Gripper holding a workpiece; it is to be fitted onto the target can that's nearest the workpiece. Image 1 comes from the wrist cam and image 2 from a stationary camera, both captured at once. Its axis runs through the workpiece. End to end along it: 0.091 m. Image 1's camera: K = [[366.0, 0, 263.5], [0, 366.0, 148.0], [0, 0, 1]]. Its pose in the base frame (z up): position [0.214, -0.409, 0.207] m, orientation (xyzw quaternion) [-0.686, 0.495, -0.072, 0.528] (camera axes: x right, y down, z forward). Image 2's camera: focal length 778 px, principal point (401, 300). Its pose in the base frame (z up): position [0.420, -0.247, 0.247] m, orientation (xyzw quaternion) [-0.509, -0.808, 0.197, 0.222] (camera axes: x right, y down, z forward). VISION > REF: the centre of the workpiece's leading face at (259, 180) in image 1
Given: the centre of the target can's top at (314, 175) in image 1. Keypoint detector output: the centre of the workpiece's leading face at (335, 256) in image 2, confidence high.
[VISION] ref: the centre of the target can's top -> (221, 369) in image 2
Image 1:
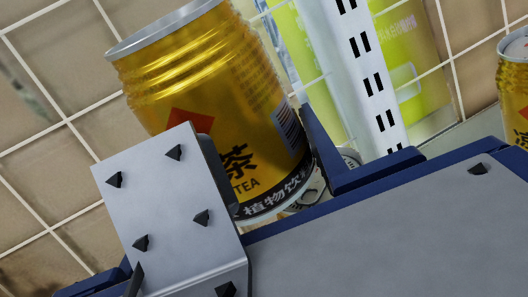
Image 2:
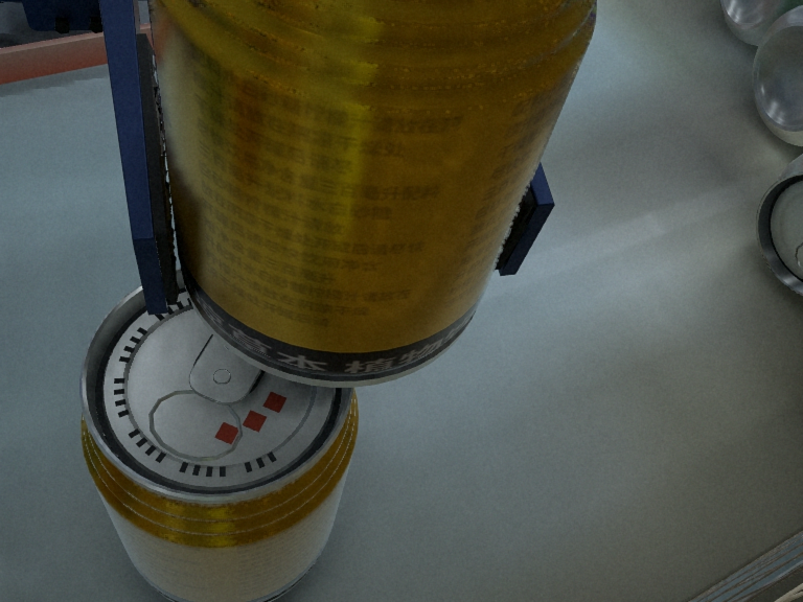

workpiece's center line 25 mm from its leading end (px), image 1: (238, 143)
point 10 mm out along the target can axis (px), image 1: (308, 162)
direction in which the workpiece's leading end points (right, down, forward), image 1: [0.43, 0.78, 0.46]
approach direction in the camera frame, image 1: [0.42, 0.80, 0.43]
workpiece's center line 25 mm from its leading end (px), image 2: (347, 175)
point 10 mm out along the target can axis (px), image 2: (220, 346)
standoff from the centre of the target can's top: 19 mm
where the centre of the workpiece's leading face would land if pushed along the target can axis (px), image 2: (328, 304)
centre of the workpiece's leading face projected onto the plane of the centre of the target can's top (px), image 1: (274, 207)
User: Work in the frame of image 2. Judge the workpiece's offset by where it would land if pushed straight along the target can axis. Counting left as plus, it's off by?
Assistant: -23 mm
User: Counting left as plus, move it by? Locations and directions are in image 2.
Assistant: 23 mm
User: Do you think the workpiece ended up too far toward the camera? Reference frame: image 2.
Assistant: No
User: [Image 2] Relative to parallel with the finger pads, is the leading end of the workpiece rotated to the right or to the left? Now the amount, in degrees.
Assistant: 0°
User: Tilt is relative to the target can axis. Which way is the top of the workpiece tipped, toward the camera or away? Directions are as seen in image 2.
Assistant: away
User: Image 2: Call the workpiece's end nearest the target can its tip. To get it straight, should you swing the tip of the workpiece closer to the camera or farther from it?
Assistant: farther
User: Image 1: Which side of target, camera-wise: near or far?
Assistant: Near.
